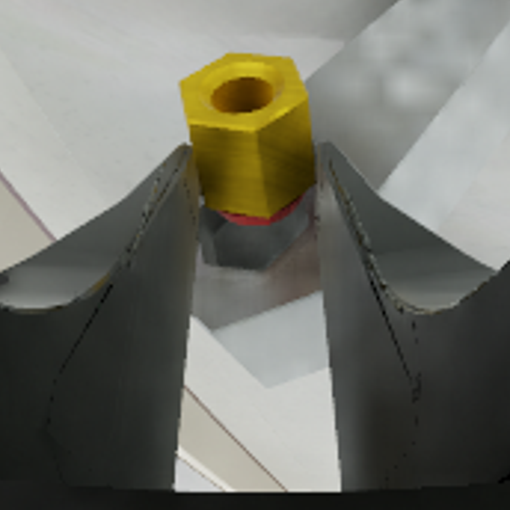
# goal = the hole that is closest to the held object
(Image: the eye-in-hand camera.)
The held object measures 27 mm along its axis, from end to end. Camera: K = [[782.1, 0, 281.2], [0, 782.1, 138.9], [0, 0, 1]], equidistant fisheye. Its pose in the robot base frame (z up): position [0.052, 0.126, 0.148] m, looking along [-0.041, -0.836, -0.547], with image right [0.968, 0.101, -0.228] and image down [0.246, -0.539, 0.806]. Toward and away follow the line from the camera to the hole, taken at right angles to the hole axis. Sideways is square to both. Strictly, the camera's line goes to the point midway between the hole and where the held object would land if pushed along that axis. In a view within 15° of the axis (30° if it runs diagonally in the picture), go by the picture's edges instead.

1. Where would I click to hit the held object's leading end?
(258, 194)

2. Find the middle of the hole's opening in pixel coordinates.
(249, 218)

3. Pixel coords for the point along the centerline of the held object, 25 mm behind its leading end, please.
(242, 95)

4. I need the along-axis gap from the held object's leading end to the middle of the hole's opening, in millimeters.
7 mm

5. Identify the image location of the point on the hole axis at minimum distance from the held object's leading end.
(237, 200)

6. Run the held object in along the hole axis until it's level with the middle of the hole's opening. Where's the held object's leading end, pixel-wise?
(269, 211)

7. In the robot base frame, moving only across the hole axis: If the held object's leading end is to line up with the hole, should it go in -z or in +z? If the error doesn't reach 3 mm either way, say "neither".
neither

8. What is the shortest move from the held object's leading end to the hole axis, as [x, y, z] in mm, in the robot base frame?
[-3.7, -1.8, 1.7]

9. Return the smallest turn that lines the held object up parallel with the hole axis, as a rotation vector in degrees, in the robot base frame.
[13, 6, 10]

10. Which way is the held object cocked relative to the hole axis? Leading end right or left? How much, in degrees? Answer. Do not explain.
Left, 16.9 deg

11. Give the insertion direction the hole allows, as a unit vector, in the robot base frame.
[0.43, -0.90, 0.00]
